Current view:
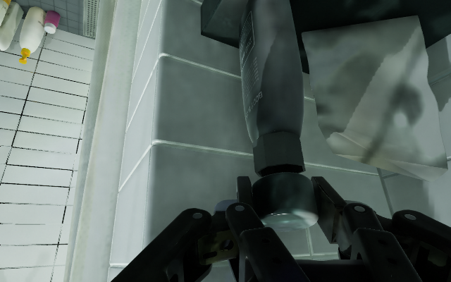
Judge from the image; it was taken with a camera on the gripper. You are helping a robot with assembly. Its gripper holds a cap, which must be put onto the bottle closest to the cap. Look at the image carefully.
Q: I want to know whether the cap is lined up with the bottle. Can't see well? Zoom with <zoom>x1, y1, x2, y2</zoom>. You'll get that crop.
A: <zoom>220, 140, 340, 260</zoom>
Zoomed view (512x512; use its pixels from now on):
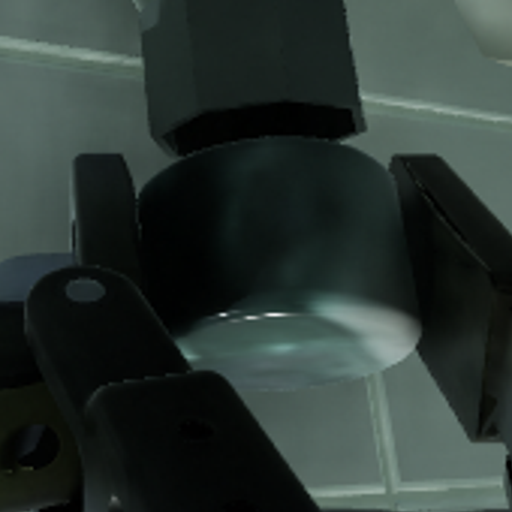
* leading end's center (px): (261, 189)
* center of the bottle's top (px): (260, 133)
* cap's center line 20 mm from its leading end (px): (279, 331)
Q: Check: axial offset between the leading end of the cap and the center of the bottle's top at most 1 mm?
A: no
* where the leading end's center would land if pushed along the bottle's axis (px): (253, 134)
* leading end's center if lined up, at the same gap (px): (268, 188)
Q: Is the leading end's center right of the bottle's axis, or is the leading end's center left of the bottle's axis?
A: left
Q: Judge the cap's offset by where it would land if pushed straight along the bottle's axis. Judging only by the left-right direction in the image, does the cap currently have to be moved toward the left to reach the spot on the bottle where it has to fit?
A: No
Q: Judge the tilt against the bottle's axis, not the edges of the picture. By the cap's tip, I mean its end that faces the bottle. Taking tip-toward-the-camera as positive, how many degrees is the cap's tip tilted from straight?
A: -10 degrees
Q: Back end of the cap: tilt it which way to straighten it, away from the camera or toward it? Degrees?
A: Away from the camera, 10°
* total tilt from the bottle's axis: 10°
